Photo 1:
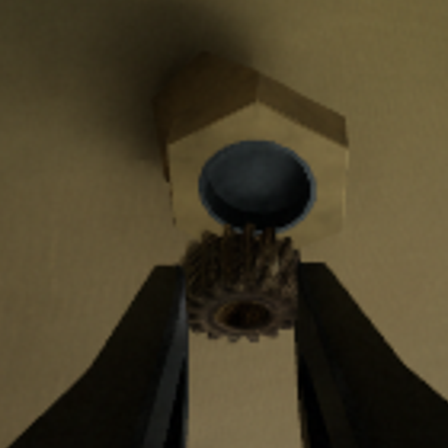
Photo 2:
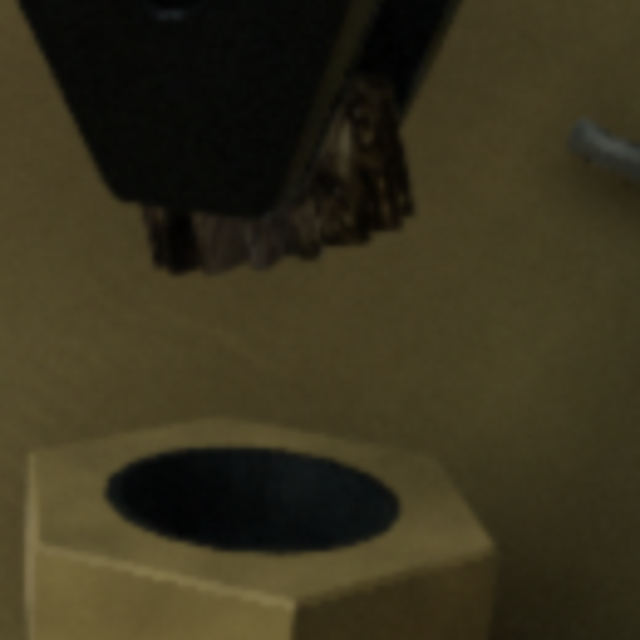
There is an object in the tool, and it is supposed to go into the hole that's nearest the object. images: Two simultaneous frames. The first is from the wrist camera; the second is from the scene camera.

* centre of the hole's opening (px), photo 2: [253, 496]
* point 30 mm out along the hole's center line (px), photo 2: [277, 126]
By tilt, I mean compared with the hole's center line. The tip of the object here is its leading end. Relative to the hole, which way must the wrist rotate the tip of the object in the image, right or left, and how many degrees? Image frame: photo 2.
Left, 15 degrees
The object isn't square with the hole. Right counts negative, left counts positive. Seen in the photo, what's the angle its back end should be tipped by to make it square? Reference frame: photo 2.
-15°
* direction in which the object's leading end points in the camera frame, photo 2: [0.23, 0.93, 0.30]
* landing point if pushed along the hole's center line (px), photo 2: [267, 490]
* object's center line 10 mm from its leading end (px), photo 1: [241, 310]
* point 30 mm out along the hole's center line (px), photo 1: [247, 297]
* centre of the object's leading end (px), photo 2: [284, 235]
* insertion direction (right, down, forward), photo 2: [-0.04, 0.94, 0.34]
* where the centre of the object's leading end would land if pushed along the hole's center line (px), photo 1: [248, 188]
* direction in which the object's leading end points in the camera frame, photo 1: [-0.04, -0.71, 0.70]
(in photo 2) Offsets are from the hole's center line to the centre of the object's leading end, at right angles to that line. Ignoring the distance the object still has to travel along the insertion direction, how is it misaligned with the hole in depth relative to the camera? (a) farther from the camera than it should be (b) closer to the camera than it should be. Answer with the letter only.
a
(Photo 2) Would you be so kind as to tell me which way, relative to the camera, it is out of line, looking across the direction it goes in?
Away from the camera
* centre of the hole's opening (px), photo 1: [257, 190]
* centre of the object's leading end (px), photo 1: [240, 259]
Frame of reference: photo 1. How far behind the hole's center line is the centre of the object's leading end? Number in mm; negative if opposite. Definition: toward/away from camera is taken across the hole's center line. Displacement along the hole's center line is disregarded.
-0.3
